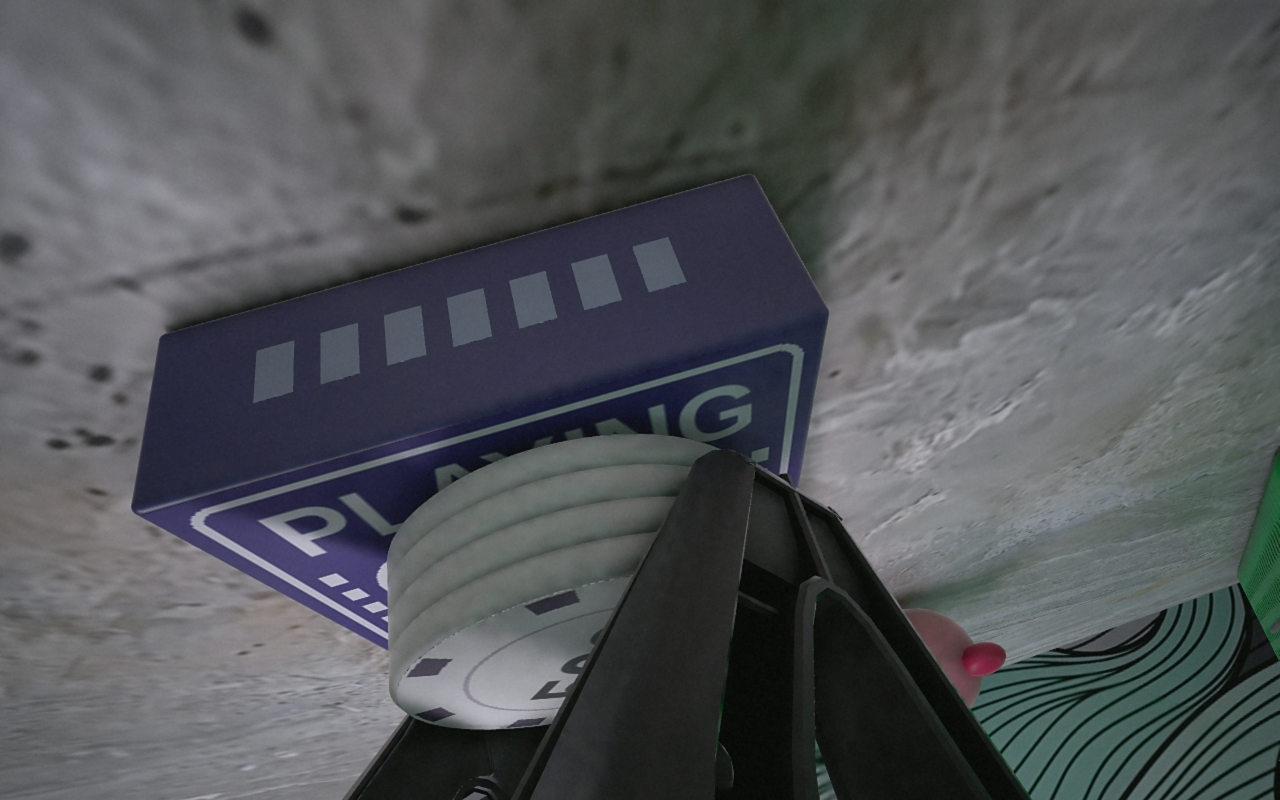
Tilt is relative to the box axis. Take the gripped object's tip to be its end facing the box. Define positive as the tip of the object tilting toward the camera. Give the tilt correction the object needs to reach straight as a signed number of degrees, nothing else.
3
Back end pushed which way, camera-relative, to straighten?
Away from the camera.
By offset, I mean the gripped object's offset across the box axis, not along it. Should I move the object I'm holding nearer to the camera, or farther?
I should move it farther.
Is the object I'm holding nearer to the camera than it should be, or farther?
It's nearer than it should be.
